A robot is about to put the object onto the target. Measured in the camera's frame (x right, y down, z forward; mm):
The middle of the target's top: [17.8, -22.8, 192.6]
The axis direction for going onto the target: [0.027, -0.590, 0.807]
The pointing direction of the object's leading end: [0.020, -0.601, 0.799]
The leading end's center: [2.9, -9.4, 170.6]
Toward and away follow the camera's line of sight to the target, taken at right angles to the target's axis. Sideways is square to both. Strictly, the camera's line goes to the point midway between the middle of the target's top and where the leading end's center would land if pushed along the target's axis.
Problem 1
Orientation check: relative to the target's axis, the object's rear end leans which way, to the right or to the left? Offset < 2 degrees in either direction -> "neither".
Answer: neither

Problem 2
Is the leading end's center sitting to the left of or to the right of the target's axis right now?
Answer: left

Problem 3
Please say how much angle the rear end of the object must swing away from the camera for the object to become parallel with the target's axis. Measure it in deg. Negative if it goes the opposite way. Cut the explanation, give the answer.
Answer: -1

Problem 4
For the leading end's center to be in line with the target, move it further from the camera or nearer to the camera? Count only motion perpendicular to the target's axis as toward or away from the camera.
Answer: further
